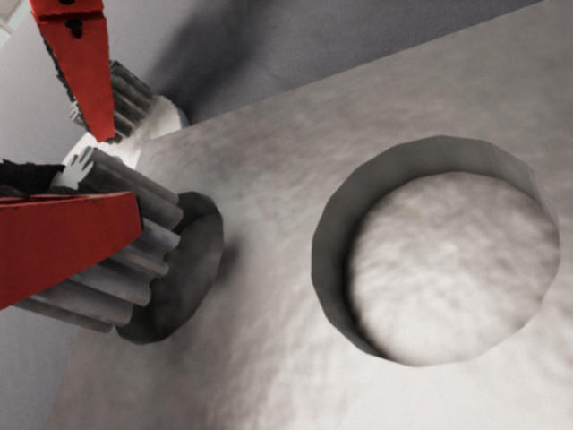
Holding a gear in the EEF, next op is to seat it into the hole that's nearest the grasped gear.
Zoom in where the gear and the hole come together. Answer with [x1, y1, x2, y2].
[30, 160, 290, 420]
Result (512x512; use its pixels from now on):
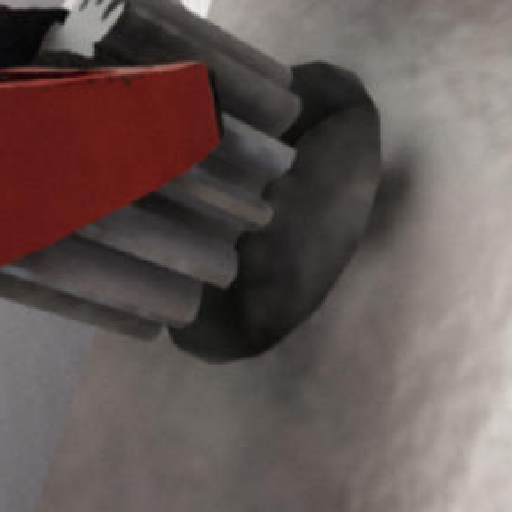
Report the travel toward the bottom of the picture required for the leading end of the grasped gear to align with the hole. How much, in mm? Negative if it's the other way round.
-1.9
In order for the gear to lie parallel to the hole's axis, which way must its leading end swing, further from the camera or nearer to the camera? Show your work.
Leading end at [207, 193]
10 mm back along its center line: [142, 164]
If it were straight, that would be at [146, 167]
The difference has a component of 5.8 px further from the camera
At about 3.68 px/mm, that's 5.8 / 3.68 = 1.6 mm
Its rear end leans asin(1.6 / 10) = 9° that way, so its leading end points nearer to the camera
=> further
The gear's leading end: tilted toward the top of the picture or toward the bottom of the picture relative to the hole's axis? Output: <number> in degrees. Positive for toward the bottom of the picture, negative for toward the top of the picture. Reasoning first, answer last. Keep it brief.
Leading end at [207, 193]
10 mm back along its center line: [142, 164]
If it were straight, that would be at [146, 167]
The difference has a component of 1.0 px toward the top of the picture
At about 7.69 px/mm, that's 1.0 / 7.69 = 0.1 mm
Its rear end leans asin(0.1 / 10) = 1° that way, so its leading end points toward the bottom of the picture
=> +1
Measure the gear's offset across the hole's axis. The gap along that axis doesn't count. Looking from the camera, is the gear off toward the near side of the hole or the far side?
Far side
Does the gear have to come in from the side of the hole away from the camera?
Yes
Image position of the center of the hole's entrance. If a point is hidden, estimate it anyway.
[260, 201]
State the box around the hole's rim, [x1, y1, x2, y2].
[156, 63, 381, 363]
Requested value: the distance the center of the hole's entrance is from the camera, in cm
12.6 cm
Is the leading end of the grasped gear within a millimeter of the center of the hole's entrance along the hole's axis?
no
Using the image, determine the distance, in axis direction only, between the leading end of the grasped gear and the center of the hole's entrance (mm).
7.4 mm
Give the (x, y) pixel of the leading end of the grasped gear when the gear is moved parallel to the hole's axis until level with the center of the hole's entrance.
[248, 210]
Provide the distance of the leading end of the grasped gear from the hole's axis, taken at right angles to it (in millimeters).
2.7 mm
